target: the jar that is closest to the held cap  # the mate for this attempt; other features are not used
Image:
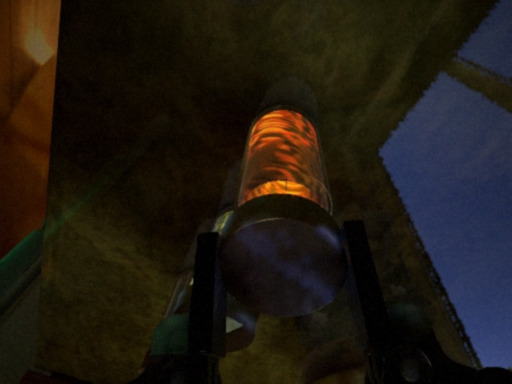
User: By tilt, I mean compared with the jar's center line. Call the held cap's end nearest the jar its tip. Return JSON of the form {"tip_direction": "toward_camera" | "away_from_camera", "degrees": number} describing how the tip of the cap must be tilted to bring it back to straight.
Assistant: {"tip_direction": "toward_camera", "degrees": 5}
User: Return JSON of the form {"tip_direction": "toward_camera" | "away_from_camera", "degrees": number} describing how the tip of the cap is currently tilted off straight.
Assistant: {"tip_direction": "away_from_camera", "degrees": 5}
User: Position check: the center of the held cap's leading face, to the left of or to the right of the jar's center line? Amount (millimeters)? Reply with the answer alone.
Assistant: 0 mm
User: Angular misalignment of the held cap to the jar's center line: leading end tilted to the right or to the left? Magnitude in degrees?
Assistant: Left, 1 degree
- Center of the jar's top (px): x=281, y=231
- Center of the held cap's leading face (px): x=280, y=246
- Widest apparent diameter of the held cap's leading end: 122 px
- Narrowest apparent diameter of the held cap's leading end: 98 px
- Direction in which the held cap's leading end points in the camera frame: [0.09, -0.48, 0.87]
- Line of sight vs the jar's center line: 41 degrees
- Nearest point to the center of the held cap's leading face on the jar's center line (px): x=280, y=245
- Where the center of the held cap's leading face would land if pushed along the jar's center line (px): x=281, y=232
